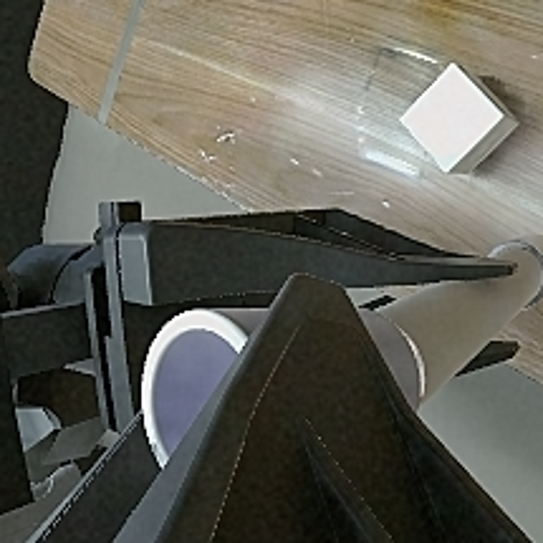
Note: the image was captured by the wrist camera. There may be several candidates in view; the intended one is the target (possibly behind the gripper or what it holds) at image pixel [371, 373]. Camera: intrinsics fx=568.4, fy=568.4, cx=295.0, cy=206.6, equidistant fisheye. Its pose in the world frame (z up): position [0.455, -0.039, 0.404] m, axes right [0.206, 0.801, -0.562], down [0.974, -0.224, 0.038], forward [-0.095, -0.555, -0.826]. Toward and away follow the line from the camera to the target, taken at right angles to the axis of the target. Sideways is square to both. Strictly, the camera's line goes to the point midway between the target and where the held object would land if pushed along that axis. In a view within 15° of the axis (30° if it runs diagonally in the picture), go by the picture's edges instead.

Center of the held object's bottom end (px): (354, 382)
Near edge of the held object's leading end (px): (412, 345)
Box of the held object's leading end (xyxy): [296, 306, 422, 456]
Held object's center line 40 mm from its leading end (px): (215, 409)
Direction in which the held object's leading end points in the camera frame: [0.65, 0.12, 0.75]
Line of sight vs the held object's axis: 35°
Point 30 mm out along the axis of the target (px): (298, 417)
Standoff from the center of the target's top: 0.0083 m
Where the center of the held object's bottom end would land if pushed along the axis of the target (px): (371, 371)
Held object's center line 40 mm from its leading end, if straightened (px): (236, 451)

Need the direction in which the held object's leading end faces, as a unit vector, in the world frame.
[0.18, 0.08, -0.98]

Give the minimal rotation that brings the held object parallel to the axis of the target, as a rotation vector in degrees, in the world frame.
[-4, 10, 0]

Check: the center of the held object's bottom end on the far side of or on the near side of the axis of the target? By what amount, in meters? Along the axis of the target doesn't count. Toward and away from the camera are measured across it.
Near side, 0.0003 m

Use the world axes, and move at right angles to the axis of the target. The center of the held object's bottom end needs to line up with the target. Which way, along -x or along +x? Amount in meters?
+x, 0.0004 m

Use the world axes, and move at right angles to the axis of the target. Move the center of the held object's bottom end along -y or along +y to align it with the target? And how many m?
-y, 0.0002 m

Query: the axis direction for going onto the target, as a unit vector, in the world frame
[0.00, 0.00, -1.00]
